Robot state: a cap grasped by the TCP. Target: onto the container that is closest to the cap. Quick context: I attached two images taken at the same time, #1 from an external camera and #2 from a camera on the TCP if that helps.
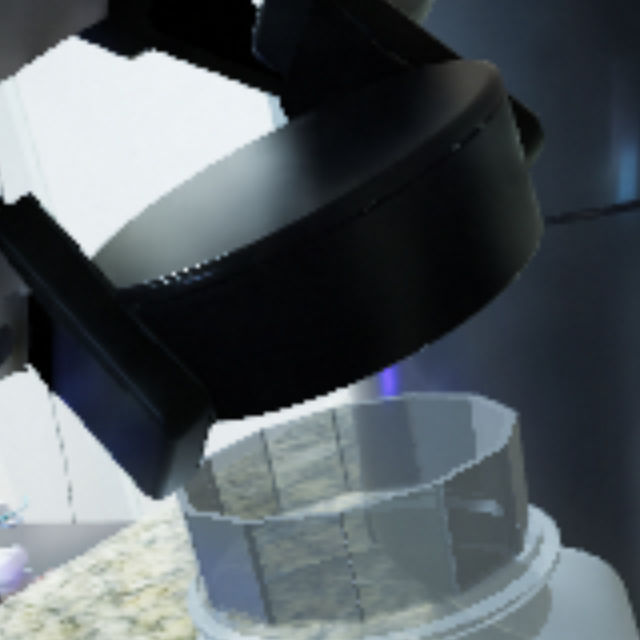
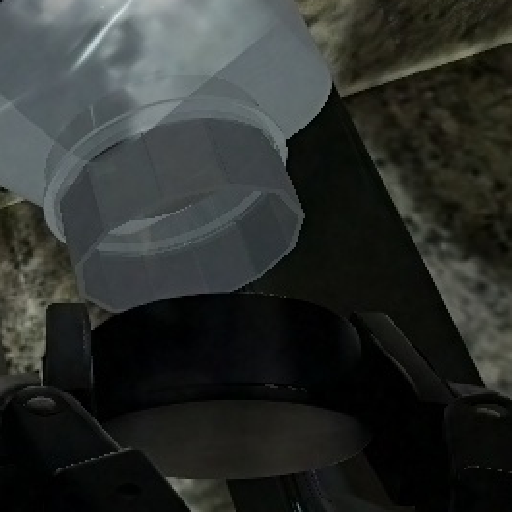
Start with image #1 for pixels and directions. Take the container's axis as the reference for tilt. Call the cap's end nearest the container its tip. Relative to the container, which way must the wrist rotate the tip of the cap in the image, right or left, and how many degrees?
Left, 9 degrees

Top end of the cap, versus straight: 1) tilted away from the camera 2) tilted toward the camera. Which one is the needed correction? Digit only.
1

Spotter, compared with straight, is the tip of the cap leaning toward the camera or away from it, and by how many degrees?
Away from the camera, 10°

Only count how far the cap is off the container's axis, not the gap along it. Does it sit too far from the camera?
No.

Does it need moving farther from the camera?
Yes.

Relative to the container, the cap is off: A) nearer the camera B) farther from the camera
A

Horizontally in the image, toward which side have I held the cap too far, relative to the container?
The right.

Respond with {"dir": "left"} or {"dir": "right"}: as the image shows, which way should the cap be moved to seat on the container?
{"dir": "left"}
